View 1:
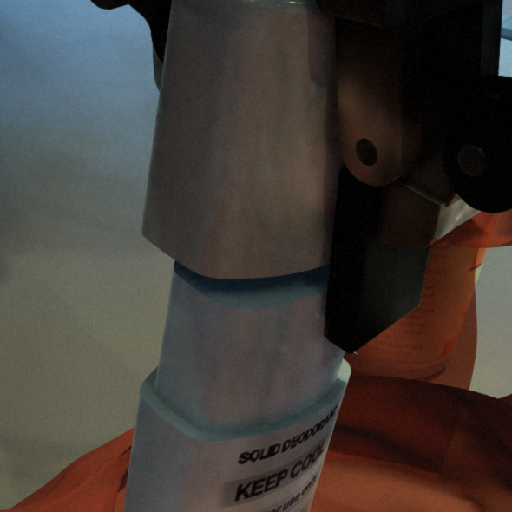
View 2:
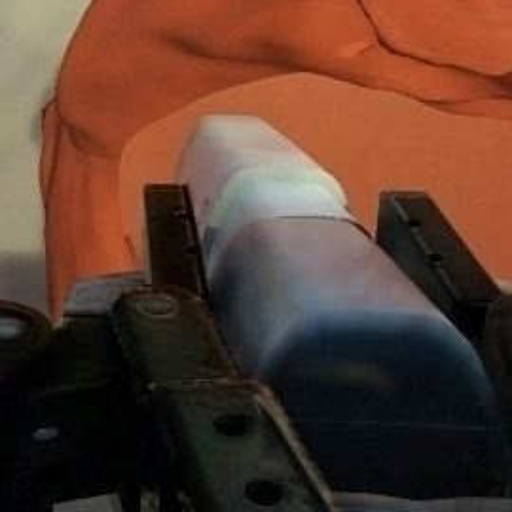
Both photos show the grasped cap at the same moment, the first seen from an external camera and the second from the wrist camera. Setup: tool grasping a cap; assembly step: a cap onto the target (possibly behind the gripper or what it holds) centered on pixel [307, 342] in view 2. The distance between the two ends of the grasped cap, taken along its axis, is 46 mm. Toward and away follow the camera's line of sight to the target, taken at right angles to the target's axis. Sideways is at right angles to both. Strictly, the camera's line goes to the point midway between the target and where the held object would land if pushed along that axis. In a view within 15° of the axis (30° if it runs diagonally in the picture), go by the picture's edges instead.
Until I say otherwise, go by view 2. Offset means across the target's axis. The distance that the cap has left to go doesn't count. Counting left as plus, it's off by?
3.6 mm
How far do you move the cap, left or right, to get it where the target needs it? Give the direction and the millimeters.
3.6 mm right
